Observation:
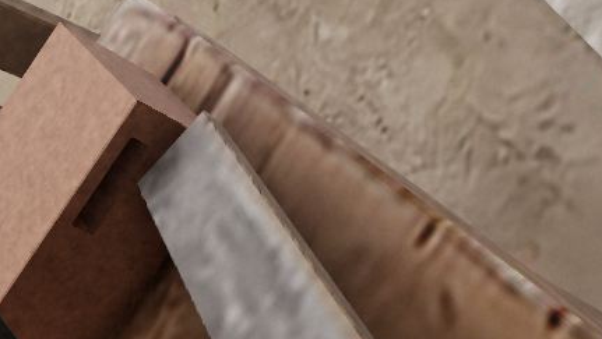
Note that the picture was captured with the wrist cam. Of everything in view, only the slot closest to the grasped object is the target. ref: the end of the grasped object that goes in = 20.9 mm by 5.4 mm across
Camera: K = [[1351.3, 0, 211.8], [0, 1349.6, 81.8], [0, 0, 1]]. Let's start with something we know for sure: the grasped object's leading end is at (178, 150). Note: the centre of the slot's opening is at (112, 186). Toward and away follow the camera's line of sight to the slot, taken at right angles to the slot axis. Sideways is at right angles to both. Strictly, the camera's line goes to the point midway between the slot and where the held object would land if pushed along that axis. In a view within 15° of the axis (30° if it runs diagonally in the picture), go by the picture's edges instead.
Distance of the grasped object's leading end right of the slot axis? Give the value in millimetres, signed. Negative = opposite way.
14.5

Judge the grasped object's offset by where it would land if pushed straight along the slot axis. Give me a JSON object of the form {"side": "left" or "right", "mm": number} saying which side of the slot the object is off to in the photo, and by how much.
{"side": "right", "mm": 14.5}

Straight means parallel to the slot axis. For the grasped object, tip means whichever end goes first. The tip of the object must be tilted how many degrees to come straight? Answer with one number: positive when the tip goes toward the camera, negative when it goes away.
+6.1°

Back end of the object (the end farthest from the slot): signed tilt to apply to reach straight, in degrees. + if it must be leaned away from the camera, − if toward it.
6.1°

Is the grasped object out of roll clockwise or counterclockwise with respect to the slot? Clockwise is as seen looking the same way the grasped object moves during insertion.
Clockwise

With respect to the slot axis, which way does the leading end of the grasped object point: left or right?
Right

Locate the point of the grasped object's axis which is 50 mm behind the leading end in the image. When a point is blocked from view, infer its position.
(259, 291)

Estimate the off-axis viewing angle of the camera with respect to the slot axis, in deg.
38.0 degrees

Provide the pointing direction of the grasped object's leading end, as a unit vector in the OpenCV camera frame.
[-0.29, -0.43, 0.85]

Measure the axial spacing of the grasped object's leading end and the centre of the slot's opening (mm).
2.6 mm

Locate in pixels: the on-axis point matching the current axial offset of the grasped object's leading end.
(117, 192)

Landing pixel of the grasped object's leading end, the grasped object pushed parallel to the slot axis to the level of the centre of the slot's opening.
(173, 144)
